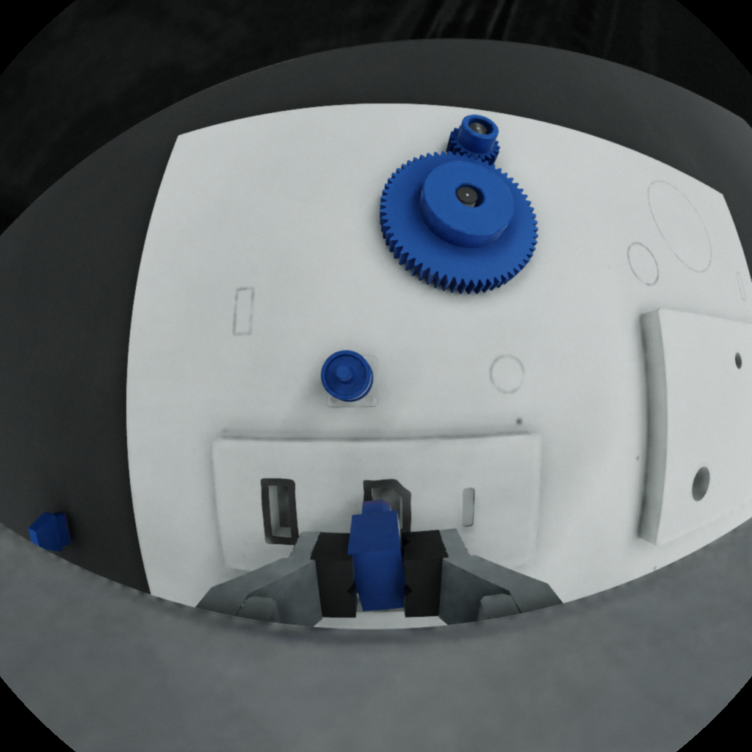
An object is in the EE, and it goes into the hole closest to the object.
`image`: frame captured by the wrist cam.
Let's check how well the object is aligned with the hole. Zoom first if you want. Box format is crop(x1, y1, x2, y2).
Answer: crop(320, 470, 480, 630)
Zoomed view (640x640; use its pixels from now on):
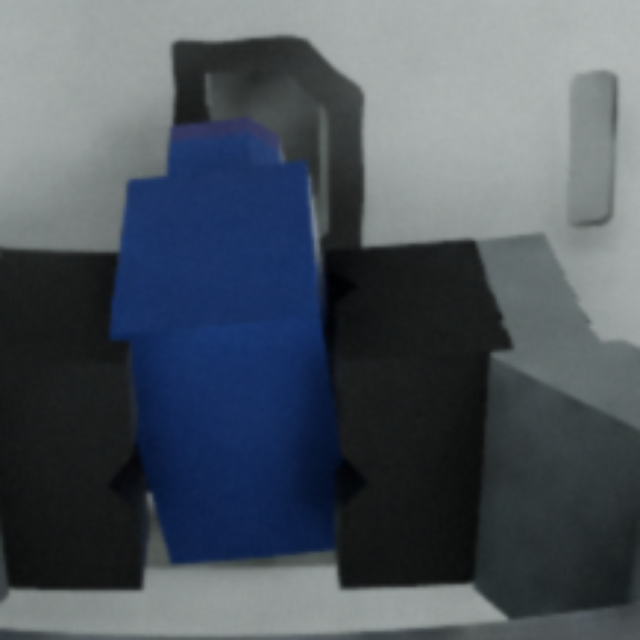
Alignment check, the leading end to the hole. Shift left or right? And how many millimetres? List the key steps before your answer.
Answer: Leading end at [238, 209], hole at [268, 176]
Gap along the axis ≈ 8.6 mm
Pushed straight in, it lands at [238, 174]
Its miss has a component of 29.6 px left
Scale that way ≈ 12.06 px/mm
Offset = 29.6 / 12.06 = 2.5 mm
So: Right, 2.5 mm
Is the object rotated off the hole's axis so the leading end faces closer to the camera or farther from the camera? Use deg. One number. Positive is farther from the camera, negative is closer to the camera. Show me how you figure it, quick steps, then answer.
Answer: If it were straight, the object would be seen about 20° from end-on
It's seen about 35° from end-on
Its rear end leans 35 - 20 = 15° farther from the camera, so its leading end points closer to the camera
So: -15
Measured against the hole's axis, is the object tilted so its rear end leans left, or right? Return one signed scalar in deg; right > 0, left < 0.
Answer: 0
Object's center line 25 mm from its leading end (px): [239, 432]
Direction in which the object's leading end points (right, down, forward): [0.01, -0.17, 0.99]
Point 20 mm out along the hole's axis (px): [274, 267]
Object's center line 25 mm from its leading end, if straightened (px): [239, 350]
